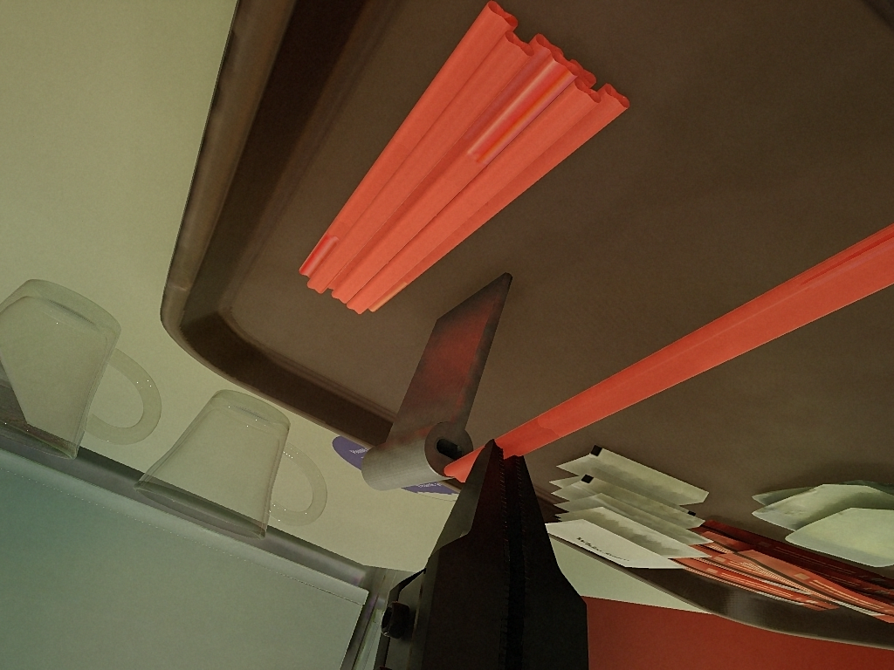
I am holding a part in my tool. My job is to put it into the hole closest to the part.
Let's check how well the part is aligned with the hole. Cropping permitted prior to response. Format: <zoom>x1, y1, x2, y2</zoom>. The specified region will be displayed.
<zoom>390, 390, 530, 530</zoom>
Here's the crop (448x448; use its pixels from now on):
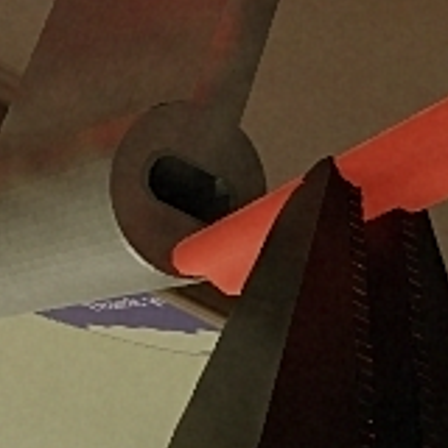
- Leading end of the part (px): (209,268)
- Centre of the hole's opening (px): (190,189)
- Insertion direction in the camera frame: [-0.46, 0.28, 0.84]
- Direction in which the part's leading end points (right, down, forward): [-0.42, 0.40, 0.82]
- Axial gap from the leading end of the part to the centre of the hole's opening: 2.0 mm
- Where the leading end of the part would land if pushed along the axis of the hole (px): (197,270)

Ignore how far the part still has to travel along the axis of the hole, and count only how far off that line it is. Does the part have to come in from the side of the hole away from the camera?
No

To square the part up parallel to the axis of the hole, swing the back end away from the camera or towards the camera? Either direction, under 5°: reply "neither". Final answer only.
neither
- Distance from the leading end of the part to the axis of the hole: 6.3 mm
